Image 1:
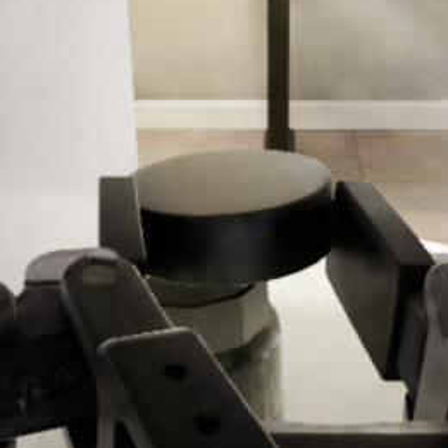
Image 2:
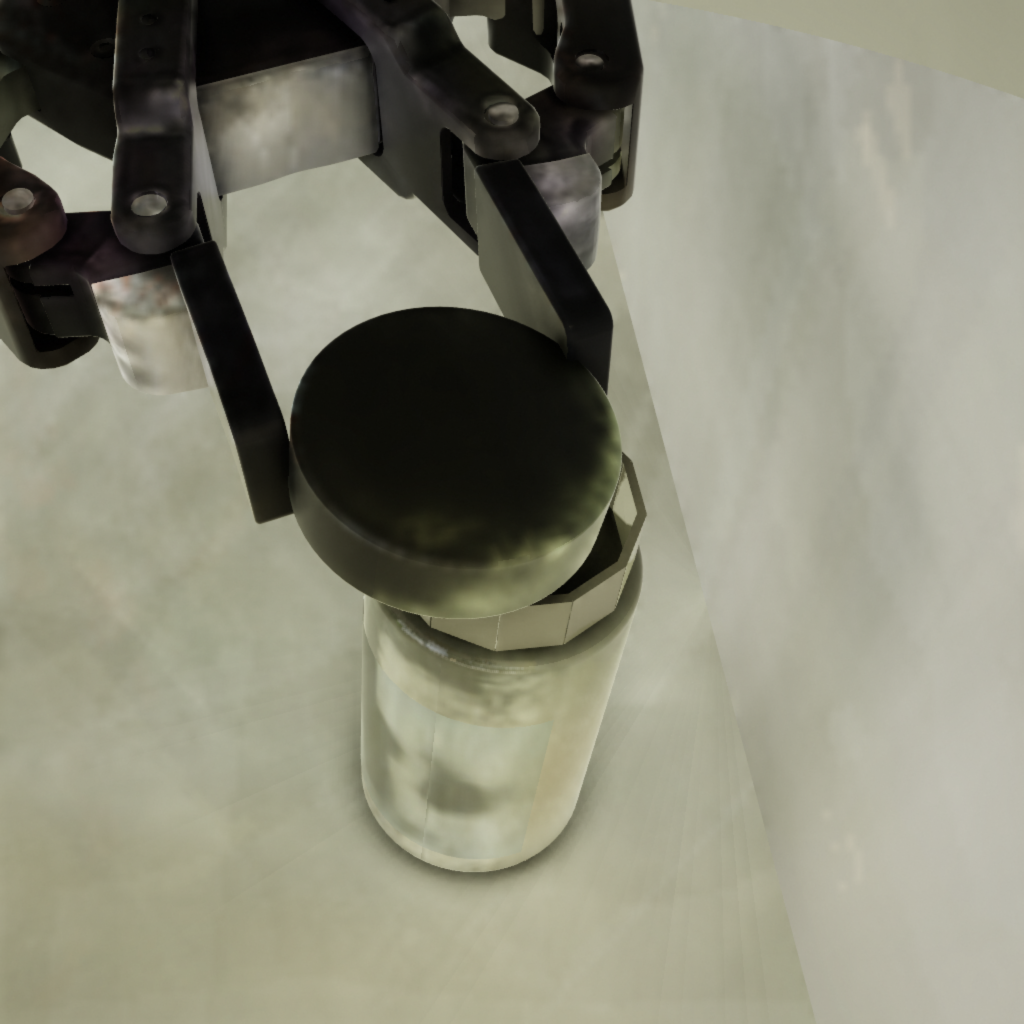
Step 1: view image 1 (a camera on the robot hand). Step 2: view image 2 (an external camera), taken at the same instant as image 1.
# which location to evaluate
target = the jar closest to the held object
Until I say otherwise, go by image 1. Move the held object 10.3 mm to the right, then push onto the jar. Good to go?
No. That move goes the wrong way. Tilt the held object's top 3.4 degrees to the right and 3.7 degrees toward the viewer, pivoting on its leading end. Move the held object 10.3 mm to the left. Then push it straight on.
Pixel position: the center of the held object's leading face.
(226, 242)
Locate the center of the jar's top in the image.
(178, 262)
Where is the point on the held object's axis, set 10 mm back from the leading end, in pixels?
(222, 198)
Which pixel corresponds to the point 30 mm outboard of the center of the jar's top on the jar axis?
(172, 129)
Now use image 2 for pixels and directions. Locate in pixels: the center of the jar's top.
(514, 496)
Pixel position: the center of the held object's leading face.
(447, 487)
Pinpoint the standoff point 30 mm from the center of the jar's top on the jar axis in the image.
(535, 354)
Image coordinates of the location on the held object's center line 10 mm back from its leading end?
(456, 445)
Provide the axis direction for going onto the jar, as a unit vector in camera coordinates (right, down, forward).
[-0.09, 0.60, 0.80]
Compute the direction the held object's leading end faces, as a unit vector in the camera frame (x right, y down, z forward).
[-0.16, 0.56, 0.82]
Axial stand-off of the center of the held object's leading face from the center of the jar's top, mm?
4.5 mm
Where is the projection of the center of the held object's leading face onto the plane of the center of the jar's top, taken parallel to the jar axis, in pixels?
(445, 506)
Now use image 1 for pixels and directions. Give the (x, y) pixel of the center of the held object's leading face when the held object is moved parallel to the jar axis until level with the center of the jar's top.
(227, 262)
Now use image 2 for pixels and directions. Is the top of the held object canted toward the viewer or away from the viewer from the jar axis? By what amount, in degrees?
toward, 2.3 degrees
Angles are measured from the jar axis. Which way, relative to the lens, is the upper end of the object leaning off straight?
Toward the lens
